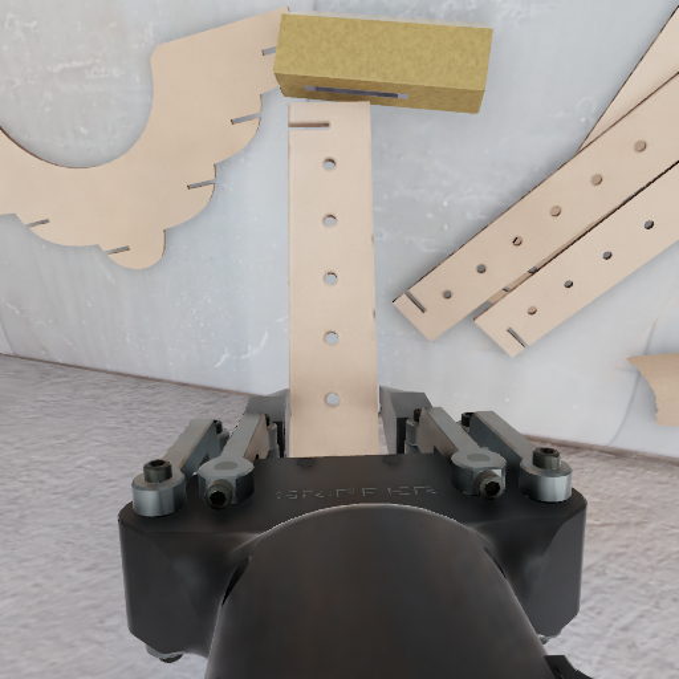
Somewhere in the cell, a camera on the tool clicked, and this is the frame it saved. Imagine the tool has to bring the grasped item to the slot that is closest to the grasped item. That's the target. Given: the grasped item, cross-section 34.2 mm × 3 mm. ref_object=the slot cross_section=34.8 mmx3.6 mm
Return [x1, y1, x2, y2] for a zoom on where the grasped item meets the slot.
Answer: [90, 0, 490, 400]
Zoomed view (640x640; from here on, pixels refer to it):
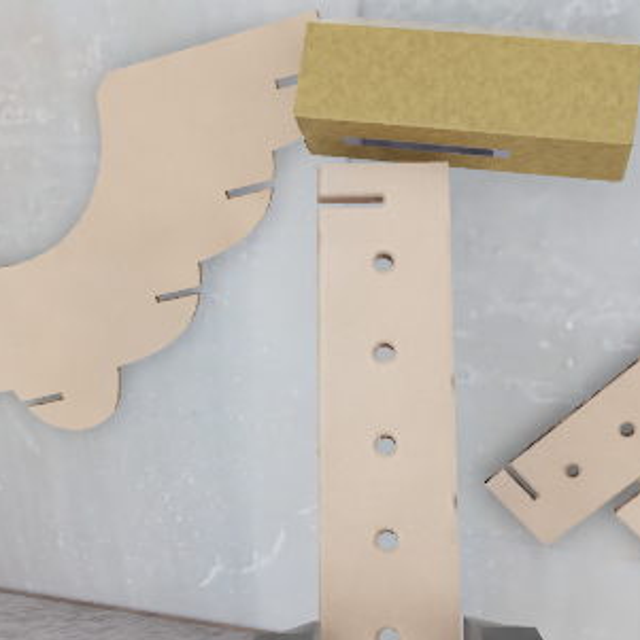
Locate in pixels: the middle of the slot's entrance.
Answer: [426, 147]
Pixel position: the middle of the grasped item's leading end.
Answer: [382, 166]
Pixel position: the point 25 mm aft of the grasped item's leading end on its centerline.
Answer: [384, 256]
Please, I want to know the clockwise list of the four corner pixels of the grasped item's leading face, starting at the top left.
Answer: [316, 164], [448, 162], [447, 168], [317, 170]
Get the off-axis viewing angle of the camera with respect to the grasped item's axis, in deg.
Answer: 60.0
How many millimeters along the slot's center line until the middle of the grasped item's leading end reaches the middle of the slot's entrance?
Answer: 4.7 mm
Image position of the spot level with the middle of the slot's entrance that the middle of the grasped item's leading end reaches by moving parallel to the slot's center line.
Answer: [385, 148]
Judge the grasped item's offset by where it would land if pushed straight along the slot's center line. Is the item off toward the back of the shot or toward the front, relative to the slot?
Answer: Toward the back
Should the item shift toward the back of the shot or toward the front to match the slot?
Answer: Toward the front
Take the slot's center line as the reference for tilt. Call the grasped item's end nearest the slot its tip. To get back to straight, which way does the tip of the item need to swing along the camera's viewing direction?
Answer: Toward the camera
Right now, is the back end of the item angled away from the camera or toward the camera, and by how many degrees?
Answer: Toward the camera, 5.5 degrees
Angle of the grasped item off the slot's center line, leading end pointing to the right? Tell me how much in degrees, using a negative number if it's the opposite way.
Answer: -8.8
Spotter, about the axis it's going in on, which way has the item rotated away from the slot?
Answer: Clockwise
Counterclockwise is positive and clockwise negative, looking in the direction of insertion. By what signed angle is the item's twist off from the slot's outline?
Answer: -5.9°
